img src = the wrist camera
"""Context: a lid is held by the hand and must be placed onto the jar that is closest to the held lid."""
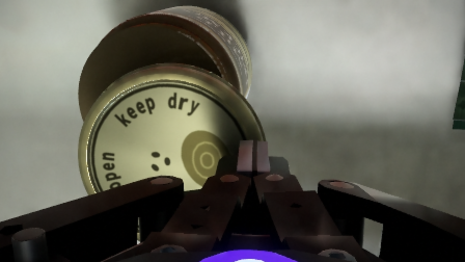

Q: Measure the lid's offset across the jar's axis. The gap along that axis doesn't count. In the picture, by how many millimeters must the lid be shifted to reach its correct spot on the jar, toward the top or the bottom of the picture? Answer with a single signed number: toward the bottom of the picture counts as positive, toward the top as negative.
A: -14.8 mm

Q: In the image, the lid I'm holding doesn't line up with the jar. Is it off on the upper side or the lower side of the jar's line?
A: lower

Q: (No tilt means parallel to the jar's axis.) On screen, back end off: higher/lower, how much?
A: Higher, 4°

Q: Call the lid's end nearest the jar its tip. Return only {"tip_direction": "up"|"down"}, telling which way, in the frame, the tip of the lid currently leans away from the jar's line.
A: {"tip_direction": "down"}

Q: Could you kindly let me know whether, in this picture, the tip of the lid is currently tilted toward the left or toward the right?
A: The tip is tilted toward the left.

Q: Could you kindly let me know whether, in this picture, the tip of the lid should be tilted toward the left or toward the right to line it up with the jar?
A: The tip should be tilted toward the right.

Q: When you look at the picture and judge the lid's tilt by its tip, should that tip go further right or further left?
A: The tip should go further right.

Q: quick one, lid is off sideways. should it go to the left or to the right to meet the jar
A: to the left
